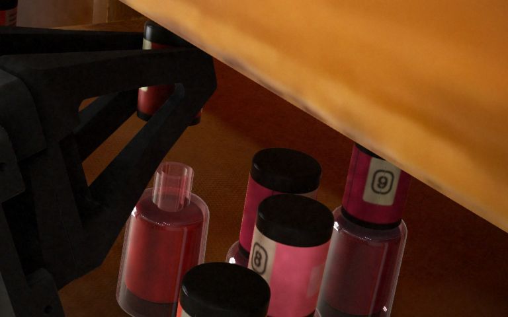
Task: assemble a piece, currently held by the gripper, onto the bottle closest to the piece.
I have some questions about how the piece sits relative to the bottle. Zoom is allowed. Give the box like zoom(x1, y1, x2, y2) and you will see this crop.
zoom(70, 10, 280, 220)
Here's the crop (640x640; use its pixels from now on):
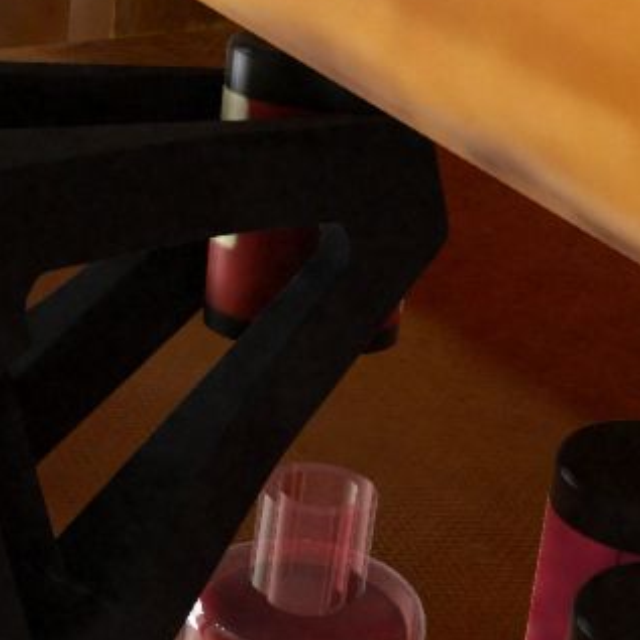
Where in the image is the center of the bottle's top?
(319, 488)
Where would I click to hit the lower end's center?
(300, 328)
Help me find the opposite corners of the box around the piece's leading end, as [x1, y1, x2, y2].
[202, 302, 397, 355]
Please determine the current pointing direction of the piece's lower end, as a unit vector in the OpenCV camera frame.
[-0.12, 0.95, 0.28]
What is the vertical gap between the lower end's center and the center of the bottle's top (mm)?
15.3
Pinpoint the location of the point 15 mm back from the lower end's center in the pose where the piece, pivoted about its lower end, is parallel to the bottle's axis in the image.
(316, 202)
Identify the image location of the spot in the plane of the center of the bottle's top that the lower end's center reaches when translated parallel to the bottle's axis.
(284, 452)
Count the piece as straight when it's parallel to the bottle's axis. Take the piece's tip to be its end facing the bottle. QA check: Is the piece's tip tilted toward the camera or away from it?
The tip is tilted 9° toward the camera.
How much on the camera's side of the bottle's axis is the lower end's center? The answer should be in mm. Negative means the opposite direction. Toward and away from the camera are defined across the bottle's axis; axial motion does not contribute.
-8.1
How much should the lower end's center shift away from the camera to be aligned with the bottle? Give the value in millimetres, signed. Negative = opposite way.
-8.1
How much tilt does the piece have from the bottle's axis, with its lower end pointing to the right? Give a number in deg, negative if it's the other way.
1
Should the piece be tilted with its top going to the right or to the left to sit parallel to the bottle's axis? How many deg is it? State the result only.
1 degree right
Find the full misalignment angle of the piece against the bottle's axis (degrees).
9
